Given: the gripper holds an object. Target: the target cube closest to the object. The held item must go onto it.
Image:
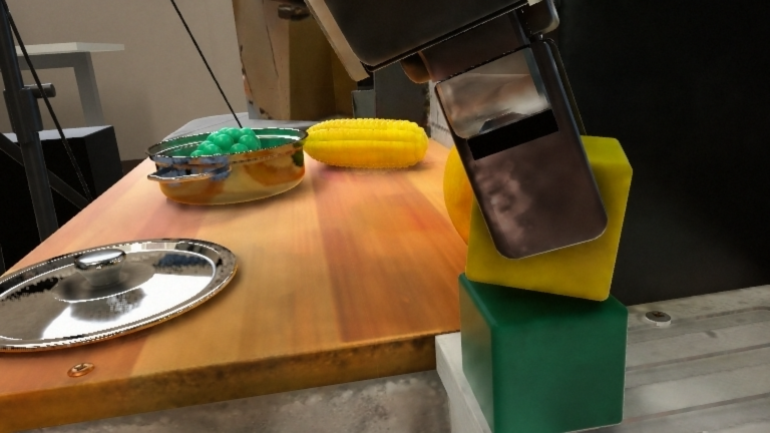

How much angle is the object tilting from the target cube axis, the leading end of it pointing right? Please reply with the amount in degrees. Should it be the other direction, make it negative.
-6
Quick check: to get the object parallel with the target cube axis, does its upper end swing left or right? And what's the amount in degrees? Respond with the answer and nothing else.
Left, 6°
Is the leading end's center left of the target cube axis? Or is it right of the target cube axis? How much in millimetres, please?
Left, 0.1 mm
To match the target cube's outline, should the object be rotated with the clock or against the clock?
against
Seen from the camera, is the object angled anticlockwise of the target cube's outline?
No
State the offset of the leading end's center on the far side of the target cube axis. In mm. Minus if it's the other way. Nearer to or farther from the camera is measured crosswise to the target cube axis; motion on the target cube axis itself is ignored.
5.0
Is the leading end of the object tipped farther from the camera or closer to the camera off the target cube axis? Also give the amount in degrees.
Farther, 1°
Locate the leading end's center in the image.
[536, 266]
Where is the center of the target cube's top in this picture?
[536, 286]
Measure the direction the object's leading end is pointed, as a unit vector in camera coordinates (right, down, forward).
[-0.03, 0.94, 0.33]
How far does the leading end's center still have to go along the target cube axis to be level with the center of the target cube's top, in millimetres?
2.9 mm
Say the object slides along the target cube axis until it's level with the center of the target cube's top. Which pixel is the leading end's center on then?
[535, 277]
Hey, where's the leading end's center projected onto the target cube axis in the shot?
[536, 274]
